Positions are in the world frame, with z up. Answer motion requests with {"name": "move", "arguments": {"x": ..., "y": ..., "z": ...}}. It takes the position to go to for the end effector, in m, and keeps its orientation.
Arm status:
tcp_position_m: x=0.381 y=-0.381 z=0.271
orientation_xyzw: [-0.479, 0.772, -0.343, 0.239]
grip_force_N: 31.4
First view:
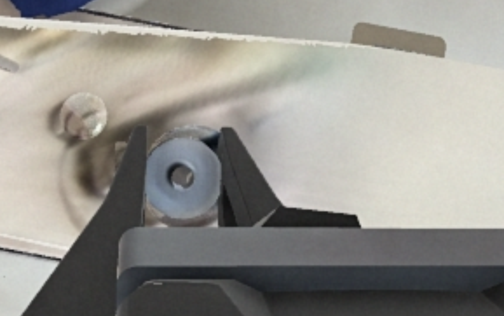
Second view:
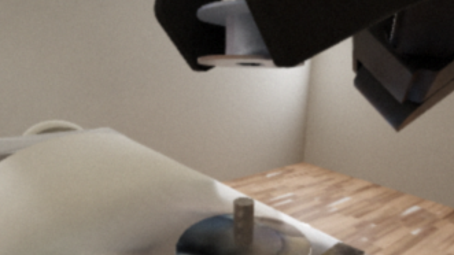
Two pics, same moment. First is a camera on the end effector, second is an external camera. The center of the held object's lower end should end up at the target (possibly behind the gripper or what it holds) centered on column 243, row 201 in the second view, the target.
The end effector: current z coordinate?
0.271

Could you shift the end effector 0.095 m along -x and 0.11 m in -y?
{"name": "move", "arguments": {"x": 0.286, "y": -0.491, "z": 0.271}}

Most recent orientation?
[-0.479, 0.772, -0.343, 0.239]
